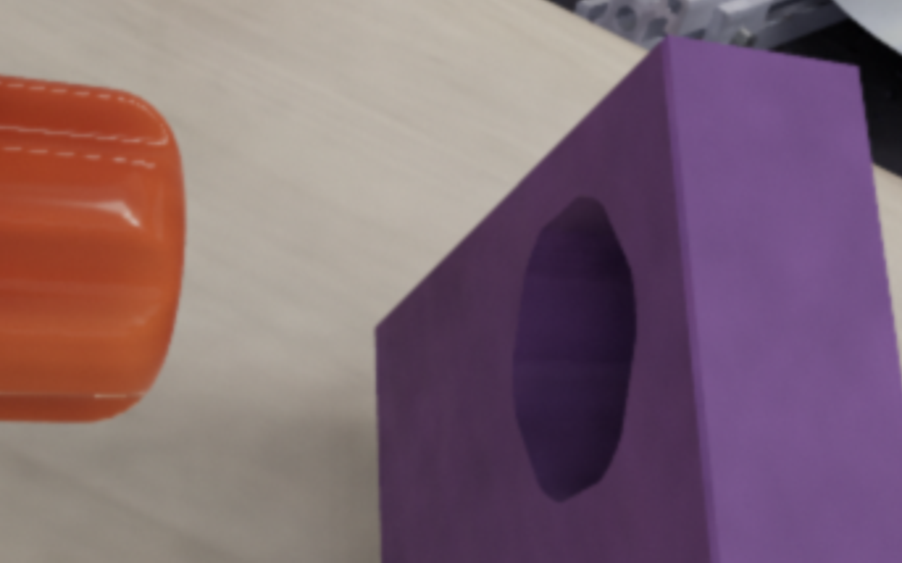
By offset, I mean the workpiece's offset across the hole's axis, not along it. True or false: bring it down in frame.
True
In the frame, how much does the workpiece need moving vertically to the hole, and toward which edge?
6.3 mm, toward the bottom edge
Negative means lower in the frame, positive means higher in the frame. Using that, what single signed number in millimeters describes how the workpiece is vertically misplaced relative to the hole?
+6.3 mm
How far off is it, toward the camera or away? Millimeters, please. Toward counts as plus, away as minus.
+5.8 mm
